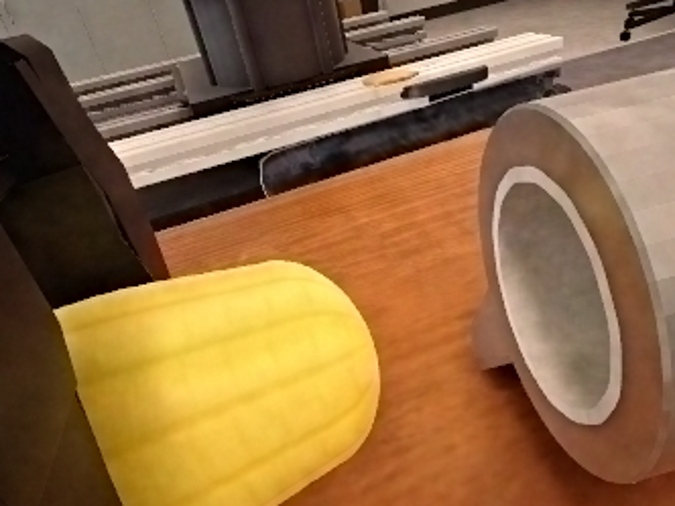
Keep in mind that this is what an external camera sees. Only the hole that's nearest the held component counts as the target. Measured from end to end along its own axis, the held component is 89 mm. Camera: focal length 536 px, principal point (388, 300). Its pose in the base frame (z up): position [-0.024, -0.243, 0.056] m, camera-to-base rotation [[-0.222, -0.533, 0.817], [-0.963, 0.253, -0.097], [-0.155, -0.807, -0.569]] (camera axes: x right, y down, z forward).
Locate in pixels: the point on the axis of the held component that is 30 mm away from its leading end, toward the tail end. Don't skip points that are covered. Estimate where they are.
(154, 419)
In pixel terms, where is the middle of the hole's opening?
(544, 296)
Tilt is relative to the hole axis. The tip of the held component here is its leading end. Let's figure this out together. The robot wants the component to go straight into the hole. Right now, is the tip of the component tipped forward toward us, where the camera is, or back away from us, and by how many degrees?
Back away from us, 6 degrees.
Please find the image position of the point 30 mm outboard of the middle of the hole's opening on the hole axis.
(345, 350)
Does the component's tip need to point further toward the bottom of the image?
Yes
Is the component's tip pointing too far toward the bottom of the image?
No
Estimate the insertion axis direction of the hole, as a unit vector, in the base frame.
[0.00, -1.00, 0.00]
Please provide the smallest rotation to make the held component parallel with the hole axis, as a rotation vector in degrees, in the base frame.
[0, 0, -8]
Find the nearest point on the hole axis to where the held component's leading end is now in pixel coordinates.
(371, 343)
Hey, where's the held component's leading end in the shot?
(370, 340)
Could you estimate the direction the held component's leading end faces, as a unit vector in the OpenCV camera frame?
[0.92, -0.32, 0.21]
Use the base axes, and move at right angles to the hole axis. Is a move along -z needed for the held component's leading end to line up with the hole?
yes
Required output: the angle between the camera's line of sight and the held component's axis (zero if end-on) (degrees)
81 degrees
